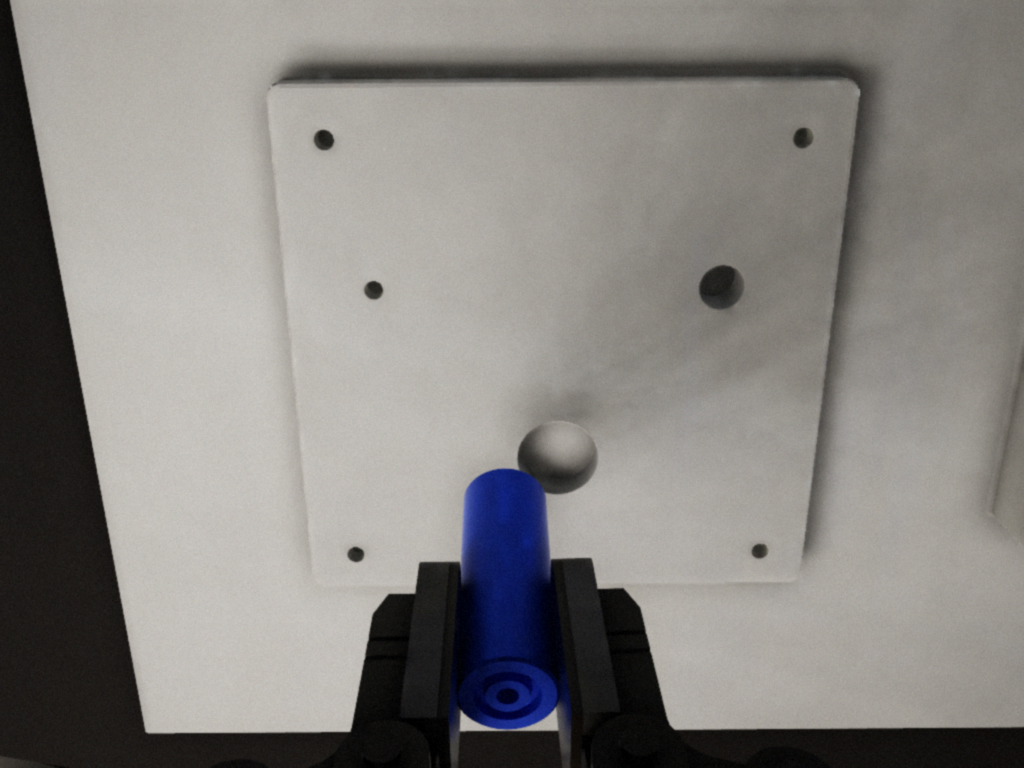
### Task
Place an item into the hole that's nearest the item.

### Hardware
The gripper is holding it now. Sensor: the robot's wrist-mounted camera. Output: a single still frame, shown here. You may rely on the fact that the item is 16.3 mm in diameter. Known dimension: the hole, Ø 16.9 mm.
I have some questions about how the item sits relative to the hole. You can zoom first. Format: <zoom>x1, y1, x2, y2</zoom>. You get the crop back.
<zoom>260, 270, 740, 750</zoom>
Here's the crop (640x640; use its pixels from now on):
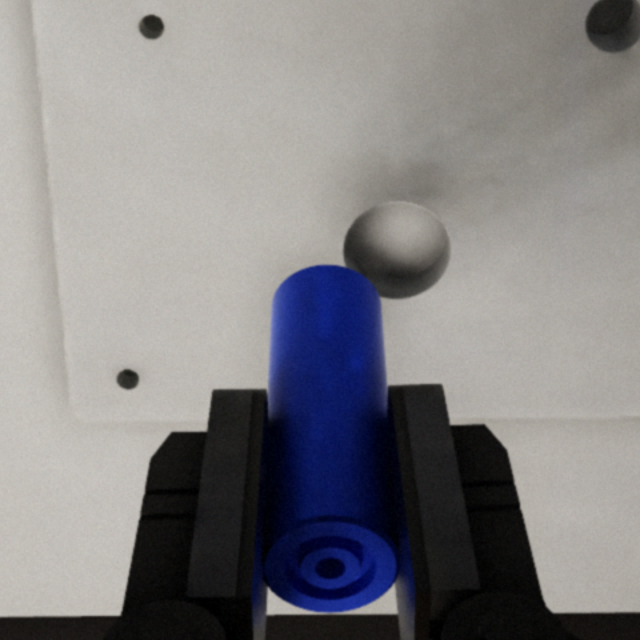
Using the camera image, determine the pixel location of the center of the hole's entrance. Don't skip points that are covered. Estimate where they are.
(397, 251)
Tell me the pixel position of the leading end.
(326, 307)
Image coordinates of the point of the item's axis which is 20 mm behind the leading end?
(327, 399)
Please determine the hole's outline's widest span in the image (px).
107 px
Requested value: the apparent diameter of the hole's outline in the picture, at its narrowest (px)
96 px
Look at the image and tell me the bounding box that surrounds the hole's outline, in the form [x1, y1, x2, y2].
[344, 202, 451, 298]
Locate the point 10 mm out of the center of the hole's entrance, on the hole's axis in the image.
(400, 279)
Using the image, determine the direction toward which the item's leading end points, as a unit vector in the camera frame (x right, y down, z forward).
[-0.02, -0.52, 0.86]
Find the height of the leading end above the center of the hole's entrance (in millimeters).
18 mm
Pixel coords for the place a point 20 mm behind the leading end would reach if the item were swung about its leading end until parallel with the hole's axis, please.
(325, 379)
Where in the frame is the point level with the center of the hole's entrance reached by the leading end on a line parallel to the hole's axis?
(326, 254)
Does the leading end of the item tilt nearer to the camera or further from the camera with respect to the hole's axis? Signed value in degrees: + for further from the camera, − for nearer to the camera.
-9
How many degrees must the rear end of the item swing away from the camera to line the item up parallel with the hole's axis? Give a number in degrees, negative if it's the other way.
-9
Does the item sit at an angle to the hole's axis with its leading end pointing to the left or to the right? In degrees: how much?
0°
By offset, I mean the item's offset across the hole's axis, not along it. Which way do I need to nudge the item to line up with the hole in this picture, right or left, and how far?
Right, 11 mm
